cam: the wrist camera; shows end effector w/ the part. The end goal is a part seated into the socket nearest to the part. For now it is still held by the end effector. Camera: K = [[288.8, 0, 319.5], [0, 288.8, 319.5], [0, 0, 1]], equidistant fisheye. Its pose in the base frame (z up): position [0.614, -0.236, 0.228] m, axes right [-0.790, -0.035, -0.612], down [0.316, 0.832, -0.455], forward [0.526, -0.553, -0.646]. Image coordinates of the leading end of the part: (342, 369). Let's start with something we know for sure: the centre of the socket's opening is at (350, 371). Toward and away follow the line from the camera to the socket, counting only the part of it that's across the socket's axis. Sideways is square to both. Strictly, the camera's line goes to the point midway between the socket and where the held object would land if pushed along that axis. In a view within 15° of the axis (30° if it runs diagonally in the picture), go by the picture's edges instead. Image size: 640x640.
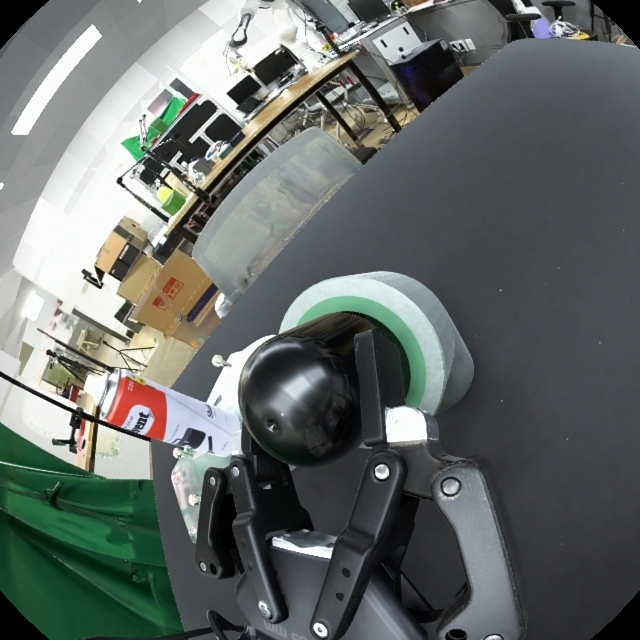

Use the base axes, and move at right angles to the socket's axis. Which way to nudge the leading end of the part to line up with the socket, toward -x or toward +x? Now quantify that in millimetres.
-x, 2 mm
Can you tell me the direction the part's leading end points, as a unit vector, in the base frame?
[0.00, -0.66, -0.75]
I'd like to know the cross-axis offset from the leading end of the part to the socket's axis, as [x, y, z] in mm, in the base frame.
[-1.8, 2.1, -1.7]
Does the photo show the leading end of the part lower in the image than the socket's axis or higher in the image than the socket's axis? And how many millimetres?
Higher, 3 mm
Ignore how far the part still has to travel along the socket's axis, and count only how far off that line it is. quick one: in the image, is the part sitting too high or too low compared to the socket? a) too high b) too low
a
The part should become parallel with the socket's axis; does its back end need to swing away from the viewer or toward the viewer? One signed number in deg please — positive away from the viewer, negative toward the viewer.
0.7
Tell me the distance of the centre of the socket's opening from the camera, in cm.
13.6 cm
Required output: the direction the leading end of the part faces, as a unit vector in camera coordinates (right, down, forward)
[0.49, -0.20, 0.85]
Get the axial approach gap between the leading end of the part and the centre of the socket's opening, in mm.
3 mm
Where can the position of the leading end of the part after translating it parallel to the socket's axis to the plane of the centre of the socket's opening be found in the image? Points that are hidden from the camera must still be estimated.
(345, 367)
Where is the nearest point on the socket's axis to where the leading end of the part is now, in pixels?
(348, 373)
